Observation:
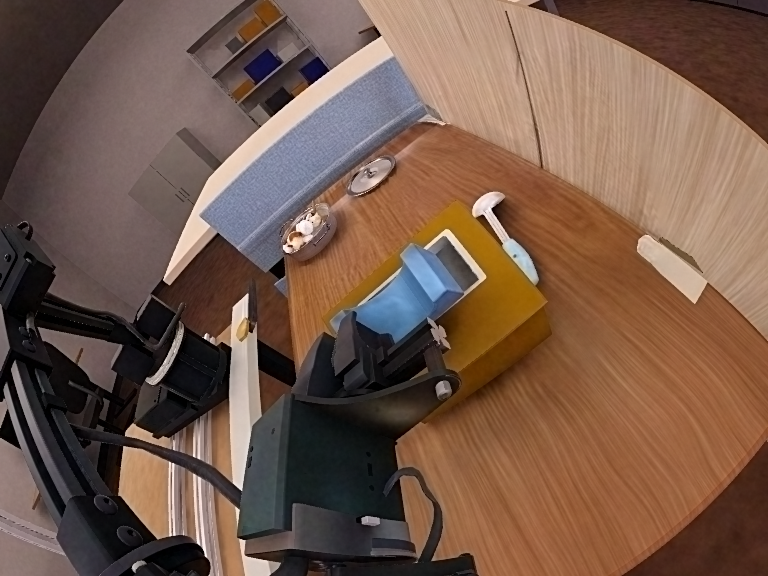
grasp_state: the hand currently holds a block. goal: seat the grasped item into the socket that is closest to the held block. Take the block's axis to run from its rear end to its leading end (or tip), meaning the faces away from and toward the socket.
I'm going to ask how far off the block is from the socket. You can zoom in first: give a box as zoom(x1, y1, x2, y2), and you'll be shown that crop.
zoom(280, 150, 570, 440)
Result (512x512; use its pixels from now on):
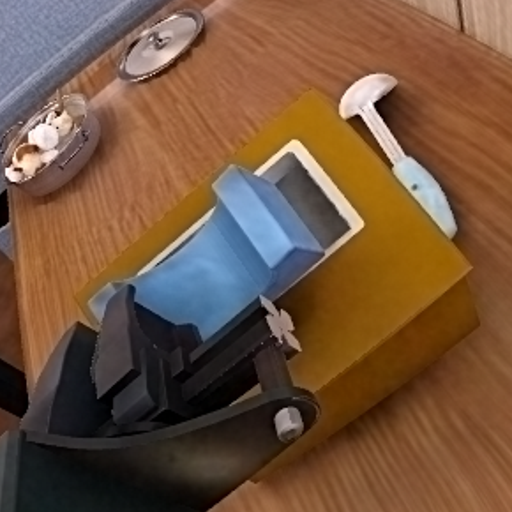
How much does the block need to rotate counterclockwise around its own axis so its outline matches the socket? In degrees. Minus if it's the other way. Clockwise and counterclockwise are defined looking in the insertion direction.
0
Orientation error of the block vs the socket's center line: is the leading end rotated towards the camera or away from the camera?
Towards
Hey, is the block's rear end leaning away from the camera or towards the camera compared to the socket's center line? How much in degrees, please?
5° away
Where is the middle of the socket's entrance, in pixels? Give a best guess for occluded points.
(245, 251)
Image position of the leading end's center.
(227, 280)
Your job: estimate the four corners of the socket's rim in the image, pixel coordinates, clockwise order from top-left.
(144, 274), (290, 149), (355, 225), (199, 352)
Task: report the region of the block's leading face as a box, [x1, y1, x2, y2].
[136, 181, 330, 374]
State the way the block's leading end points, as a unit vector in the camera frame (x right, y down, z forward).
[0.44, 0.07, 0.89]
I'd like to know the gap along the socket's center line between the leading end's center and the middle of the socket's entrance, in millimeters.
11.9
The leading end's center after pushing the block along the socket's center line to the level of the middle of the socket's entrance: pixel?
(237, 283)
